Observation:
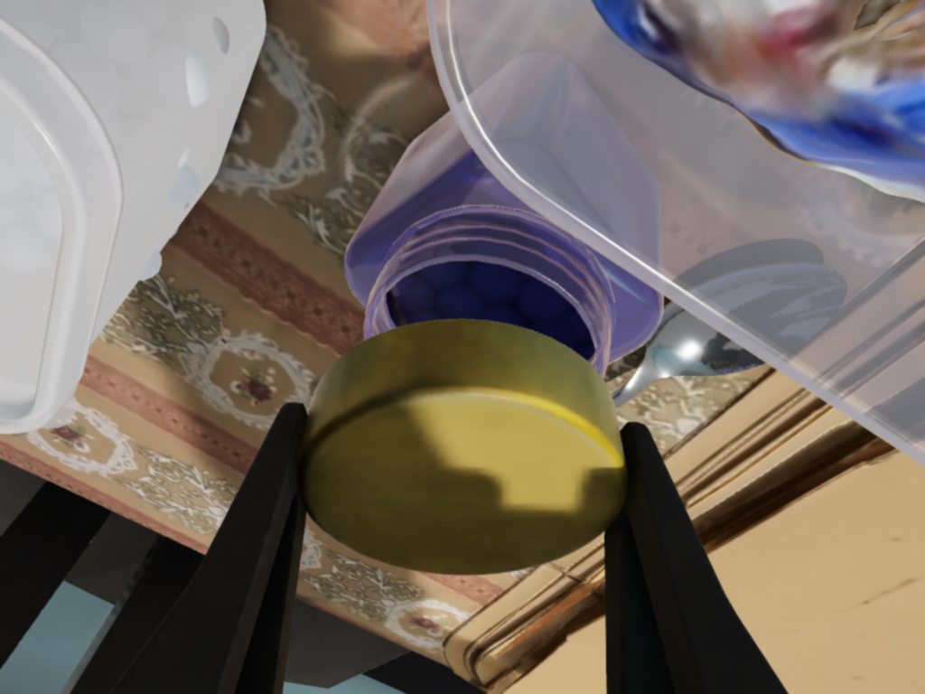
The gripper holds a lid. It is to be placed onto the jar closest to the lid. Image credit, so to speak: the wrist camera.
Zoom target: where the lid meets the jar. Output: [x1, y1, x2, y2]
[170, 70, 650, 550]
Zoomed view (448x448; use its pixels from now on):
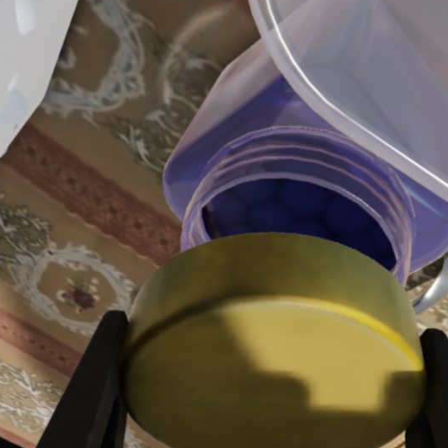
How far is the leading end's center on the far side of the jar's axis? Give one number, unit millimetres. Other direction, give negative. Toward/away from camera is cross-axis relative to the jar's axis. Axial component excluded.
-0.3
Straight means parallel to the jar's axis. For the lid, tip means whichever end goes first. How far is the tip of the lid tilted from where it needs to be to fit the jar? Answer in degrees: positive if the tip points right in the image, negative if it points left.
-11°
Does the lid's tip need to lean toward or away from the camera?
It needs to lean away from the camera.
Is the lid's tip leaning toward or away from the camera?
It's leaning toward the camera.
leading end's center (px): (273, 335)
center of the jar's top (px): (289, 268)
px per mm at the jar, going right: 4.4
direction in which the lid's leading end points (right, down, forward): [0.02, -0.70, 0.71]
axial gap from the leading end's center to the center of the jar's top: 20.8 mm
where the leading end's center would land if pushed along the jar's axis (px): (291, 268)
